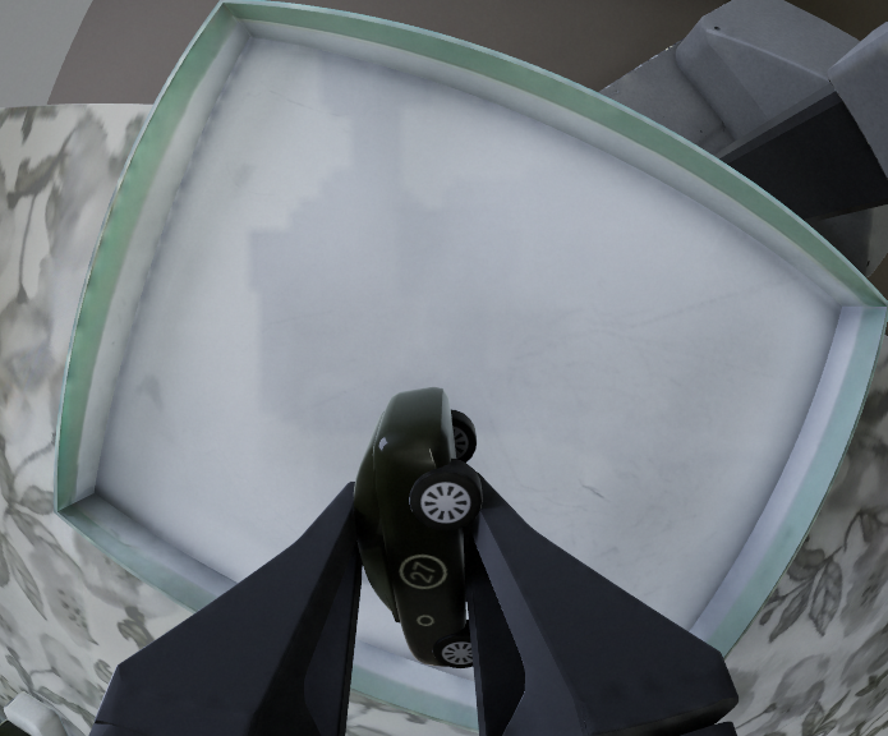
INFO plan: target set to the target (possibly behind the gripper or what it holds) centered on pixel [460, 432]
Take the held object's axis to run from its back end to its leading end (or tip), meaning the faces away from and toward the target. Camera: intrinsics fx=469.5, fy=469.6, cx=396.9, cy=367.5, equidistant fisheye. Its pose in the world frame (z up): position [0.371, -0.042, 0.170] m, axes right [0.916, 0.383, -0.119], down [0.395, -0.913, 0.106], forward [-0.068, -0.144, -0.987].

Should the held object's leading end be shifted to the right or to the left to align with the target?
right

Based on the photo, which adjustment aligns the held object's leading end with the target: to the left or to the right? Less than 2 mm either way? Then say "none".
right

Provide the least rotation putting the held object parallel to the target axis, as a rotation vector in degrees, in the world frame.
[-10, -5, 0]

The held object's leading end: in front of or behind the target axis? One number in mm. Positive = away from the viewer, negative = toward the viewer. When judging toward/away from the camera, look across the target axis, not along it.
14.8

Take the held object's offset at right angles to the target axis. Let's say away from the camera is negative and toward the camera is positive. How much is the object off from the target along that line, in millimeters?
-14.8 mm

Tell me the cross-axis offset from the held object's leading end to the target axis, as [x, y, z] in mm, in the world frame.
[-2.1, 15.2, 0.0]

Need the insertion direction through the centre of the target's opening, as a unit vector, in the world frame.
[0.00, 0.00, -1.00]

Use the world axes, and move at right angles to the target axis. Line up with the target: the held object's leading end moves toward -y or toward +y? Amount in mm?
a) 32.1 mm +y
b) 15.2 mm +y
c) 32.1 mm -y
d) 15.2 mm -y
b

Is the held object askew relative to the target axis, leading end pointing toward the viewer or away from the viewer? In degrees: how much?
toward, 11°

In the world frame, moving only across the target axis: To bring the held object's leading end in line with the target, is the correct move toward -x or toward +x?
-x
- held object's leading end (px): (444, 508)
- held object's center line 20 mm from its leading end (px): (442, 556)
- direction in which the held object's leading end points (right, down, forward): [0.11, -0.29, 0.95]
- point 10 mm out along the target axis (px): (460, 441)

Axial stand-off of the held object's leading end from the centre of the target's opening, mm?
Hard to tell from nearly end-on: roughly 18 to 34 mm. A look from the side would settle it.
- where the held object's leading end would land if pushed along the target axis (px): (446, 478)
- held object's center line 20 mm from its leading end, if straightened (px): (442, 542)
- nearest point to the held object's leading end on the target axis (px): (461, 455)
